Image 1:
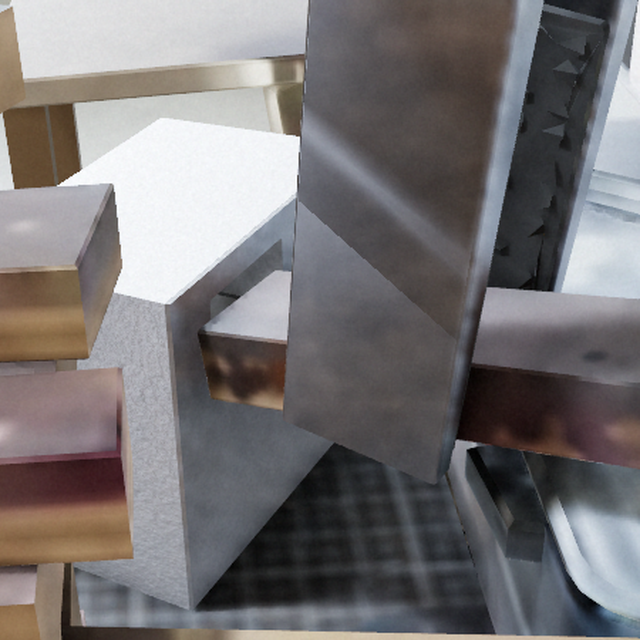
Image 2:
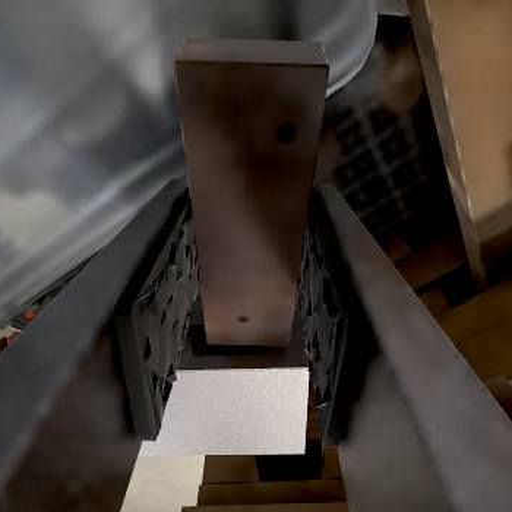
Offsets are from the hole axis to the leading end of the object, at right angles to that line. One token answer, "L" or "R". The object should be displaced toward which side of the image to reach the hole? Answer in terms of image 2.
L
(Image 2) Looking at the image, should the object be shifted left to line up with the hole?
Yes
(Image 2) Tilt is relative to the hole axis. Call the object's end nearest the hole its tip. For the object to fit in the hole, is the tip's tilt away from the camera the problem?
Yes
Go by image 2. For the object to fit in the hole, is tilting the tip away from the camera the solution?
No
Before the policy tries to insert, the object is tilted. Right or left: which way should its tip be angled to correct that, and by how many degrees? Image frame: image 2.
Right, 3 degrees
